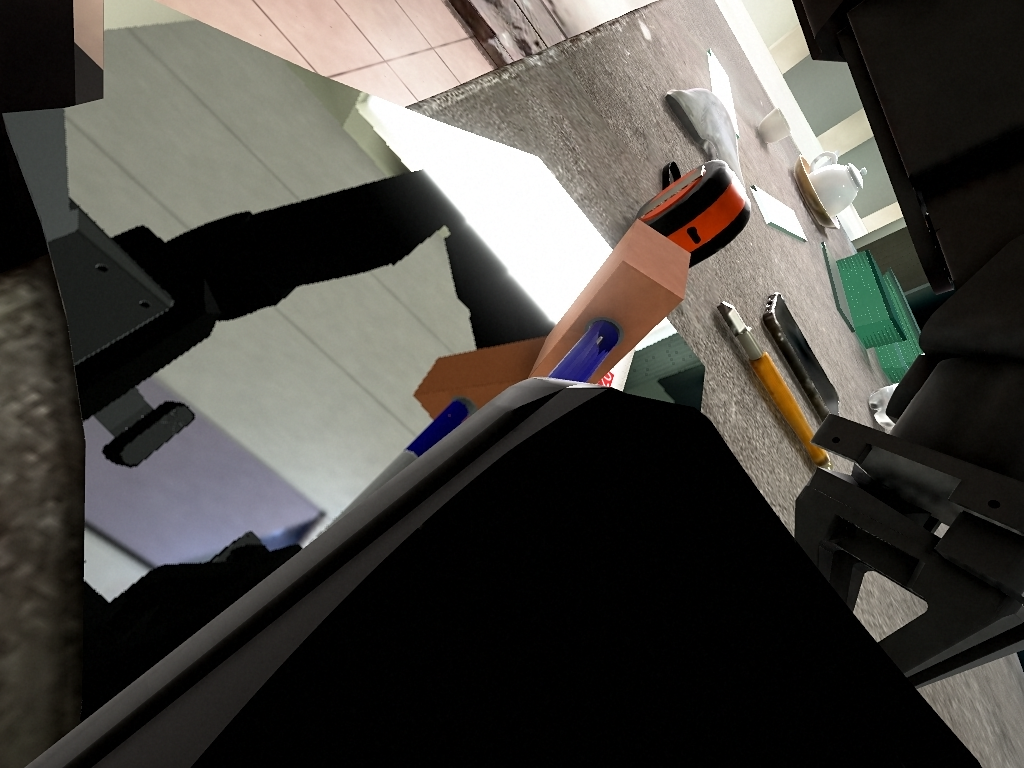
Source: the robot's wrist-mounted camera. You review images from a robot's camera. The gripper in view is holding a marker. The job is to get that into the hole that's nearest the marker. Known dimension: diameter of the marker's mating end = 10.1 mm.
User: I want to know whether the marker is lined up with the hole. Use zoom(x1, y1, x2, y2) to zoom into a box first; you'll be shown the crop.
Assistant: zoom(520, 260, 660, 400)
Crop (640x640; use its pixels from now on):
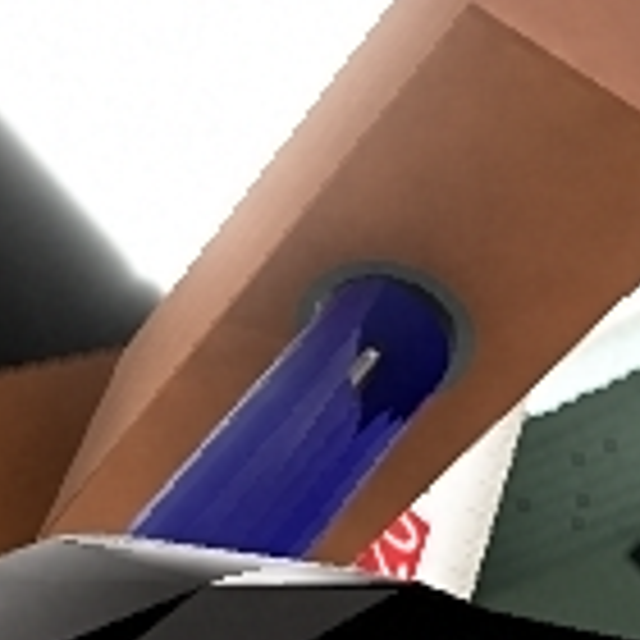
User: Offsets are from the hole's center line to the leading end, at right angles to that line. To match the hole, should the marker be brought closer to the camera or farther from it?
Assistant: Farther
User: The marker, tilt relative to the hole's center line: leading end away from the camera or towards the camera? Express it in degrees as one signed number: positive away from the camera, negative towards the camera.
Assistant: 4
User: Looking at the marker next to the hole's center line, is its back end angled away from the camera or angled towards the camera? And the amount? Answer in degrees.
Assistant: Towards, 4°
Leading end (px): (386, 340)
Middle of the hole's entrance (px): (383, 334)
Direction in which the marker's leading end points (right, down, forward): [0.53, -0.55, 0.65]
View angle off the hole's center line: 39°
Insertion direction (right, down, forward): [0.33, -0.68, 0.65]
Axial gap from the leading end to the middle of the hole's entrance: 2.6 mm
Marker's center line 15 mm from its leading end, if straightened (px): (342, 473)
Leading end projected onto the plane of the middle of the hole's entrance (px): (393, 319)
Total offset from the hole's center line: 1.7 mm
